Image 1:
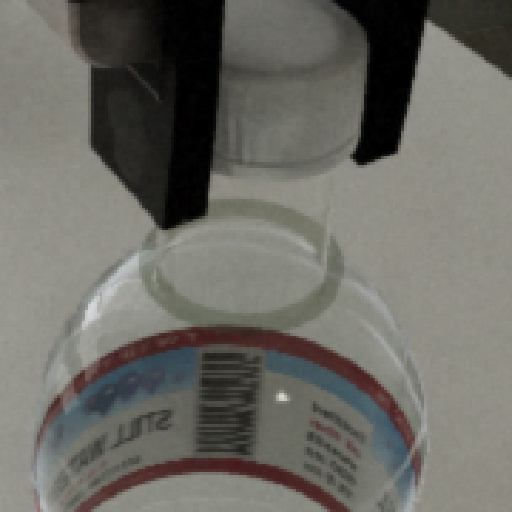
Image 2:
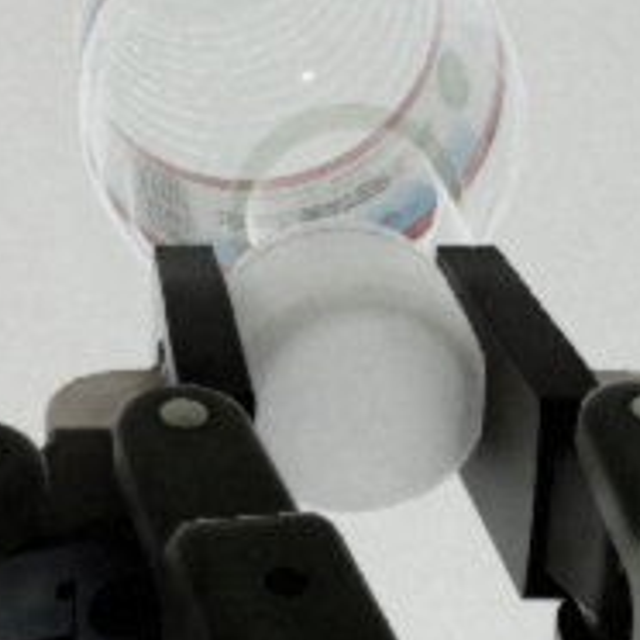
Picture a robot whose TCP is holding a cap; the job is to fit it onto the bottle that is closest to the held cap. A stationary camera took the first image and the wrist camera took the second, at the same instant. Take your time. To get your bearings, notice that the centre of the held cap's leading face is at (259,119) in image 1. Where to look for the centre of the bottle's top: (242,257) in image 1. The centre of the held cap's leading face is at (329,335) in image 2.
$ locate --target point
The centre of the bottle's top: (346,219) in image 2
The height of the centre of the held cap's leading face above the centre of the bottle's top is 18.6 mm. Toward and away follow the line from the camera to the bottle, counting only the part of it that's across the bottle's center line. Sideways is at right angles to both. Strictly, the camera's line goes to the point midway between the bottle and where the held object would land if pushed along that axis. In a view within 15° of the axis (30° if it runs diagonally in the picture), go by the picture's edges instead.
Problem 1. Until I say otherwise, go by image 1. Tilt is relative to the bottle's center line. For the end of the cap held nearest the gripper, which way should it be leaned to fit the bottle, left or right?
left
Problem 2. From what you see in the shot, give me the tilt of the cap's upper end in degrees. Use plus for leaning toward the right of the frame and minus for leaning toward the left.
2°
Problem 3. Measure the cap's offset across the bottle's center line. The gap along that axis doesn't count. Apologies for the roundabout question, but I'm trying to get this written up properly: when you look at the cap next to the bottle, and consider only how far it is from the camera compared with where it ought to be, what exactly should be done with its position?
Move it closer to the camera
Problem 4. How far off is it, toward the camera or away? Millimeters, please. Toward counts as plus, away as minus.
-7.2 mm
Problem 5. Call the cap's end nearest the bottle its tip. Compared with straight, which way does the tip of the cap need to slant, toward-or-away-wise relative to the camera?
Toward the camera
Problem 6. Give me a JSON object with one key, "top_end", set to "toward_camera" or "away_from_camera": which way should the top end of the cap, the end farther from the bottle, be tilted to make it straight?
{"top_end": "away_from_camera"}
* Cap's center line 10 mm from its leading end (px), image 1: (263,58)
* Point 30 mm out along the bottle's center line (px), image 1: (249,74)
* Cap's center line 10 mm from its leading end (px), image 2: (346,381)
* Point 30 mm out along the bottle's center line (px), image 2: (404,349)
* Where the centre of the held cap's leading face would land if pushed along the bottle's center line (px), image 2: (301,256)
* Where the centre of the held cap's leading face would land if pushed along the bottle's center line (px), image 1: (254,227)
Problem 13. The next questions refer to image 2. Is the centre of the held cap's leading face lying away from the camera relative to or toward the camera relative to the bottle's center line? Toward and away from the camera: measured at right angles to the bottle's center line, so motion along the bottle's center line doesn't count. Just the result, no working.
Away
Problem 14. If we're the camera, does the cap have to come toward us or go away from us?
toward us
